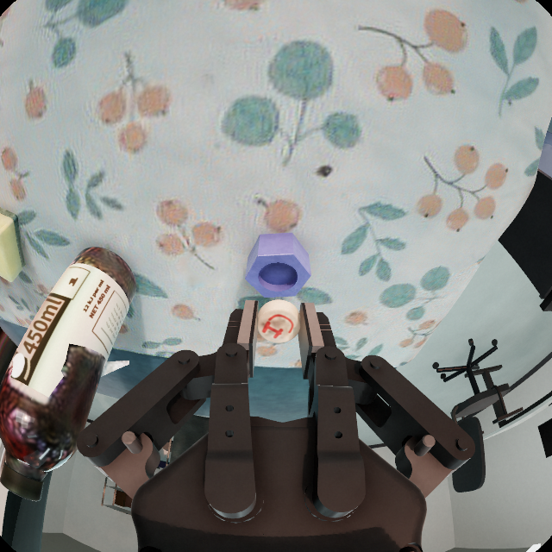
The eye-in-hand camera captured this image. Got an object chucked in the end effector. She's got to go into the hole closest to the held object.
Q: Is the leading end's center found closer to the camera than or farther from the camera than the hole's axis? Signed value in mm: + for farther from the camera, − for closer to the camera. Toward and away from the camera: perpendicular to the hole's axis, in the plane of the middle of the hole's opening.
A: 0
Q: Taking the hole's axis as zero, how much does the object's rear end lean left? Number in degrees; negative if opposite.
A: 0.0
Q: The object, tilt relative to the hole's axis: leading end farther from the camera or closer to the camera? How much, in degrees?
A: farther, 17.6°
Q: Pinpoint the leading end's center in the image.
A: (278, 316)
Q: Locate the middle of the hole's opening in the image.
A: (277, 277)
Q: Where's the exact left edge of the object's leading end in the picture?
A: (257, 316)
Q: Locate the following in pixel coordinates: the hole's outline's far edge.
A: (277, 291)
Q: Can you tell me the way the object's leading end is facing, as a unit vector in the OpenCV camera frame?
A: [0.01, -0.43, 0.90]
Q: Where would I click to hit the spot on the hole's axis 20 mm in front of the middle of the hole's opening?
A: (277, 300)
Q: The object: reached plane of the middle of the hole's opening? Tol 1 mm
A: no
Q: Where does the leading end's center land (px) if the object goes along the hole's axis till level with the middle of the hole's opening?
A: (278, 277)
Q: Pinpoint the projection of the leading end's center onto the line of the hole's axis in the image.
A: (277, 316)
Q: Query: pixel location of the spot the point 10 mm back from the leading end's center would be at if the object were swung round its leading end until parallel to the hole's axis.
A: (278, 331)
